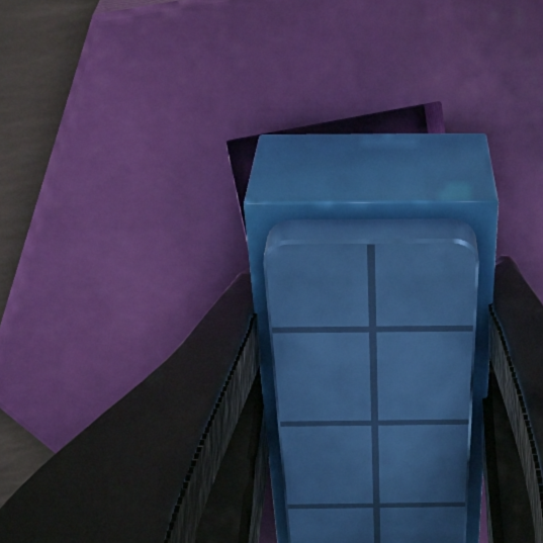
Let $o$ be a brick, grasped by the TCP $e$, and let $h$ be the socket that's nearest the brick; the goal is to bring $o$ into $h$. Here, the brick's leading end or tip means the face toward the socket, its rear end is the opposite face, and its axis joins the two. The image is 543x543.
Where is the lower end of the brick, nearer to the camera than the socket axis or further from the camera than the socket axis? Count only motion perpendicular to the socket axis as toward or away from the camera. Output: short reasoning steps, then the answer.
Leading end at x=376, y=317, socket at x=366, y=311
Gap along the axis ≈ 9.5 mm
Pushed straight in, it lands at x=366, y=293
Its miss has a component of 16.4 px nearer to the camera
Scale that way ≈ 5.44 px/mm
Offset = 16.4 / 5.44 = 3.0 mm
Answer: Nearer
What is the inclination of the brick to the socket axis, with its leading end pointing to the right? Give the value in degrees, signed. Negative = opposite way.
14
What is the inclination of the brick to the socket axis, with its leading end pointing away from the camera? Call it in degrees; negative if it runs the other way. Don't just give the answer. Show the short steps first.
Leading end at x=376, y=317
20 mm back along its center line: x=375, y=401
If it were straight, that would be at x=401, y=377
The difference has a component of 14.9 px further from the camera
At about 6.18 px/mm, that's 14.9 / 6.18 = 2.4 mm
Its rear end leans asin(2.4 / 20) = 7° that way, so its leading end points nearer to the camera
Answer: -7
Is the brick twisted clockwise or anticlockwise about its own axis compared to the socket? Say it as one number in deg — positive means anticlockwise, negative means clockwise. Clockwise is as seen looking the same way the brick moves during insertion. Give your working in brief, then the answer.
Across its leading end, its midline runs from x=274, y=318 to x=477, y=316
Matched to the socket, that would run from x=276, y=328 to x=477, y=307
So it's rolled about 7° clockwise
Answer: -7
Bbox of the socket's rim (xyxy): [224, 100, 484, 496]
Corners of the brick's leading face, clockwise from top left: x=258, y=133, x=486, y=132, x=470, y=464, x=287, y=467
